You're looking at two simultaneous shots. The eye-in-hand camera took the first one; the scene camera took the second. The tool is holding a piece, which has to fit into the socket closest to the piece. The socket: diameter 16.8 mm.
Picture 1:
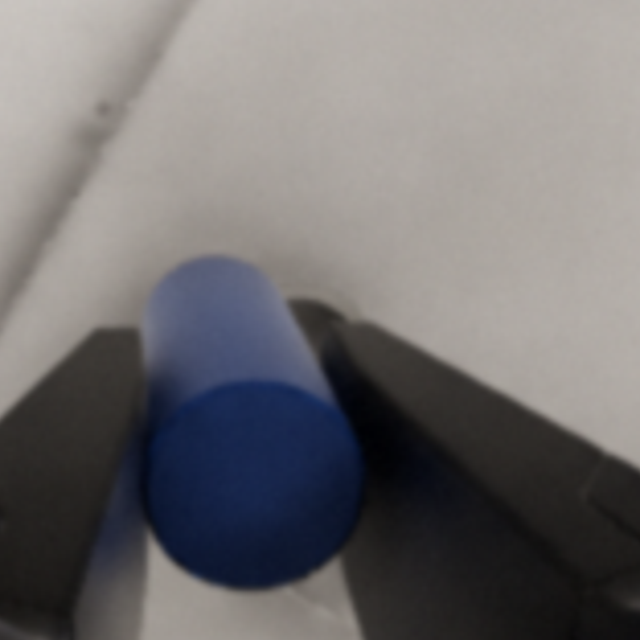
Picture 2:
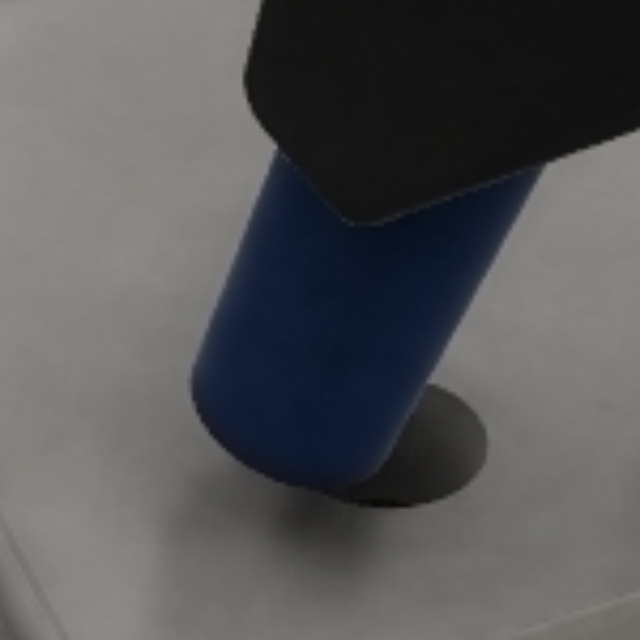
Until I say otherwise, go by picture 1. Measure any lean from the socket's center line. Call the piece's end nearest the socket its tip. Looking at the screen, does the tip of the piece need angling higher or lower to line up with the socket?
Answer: Lower

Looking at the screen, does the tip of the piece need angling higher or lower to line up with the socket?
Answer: Lower

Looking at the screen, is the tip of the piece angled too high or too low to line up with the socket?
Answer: Too high

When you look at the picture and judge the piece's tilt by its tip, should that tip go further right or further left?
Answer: The tip should go further right.

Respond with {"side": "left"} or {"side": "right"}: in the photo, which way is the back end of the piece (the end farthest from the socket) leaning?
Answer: {"side": "right"}

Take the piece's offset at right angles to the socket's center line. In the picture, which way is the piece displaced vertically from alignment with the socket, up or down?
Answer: Up

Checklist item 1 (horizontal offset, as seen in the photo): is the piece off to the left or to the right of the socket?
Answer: Left

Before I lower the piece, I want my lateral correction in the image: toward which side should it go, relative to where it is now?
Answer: The right.

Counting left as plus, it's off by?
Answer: 9.4 mm
